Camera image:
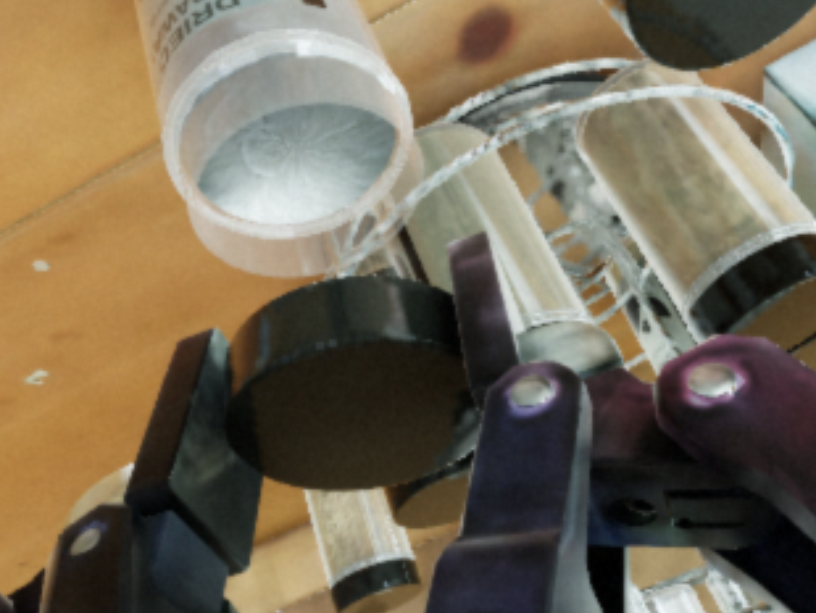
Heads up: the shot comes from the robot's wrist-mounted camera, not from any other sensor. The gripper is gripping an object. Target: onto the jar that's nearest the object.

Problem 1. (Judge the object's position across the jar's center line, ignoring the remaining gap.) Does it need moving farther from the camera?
No.

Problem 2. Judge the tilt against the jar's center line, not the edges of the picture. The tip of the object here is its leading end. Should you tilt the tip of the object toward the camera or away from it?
toward
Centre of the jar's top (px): [312, 198]
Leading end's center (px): [360, 365]
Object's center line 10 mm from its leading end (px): [365, 413]
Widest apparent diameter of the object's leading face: 263 px
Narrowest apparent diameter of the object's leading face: 159 px
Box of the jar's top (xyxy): [187, 96, 424, 276]
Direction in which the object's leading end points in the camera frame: [-0.18, -0.77, 0.61]
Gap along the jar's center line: 24 mm
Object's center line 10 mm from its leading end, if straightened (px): [376, 414]
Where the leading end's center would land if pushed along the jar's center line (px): [325, 261]
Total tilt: 11 deg
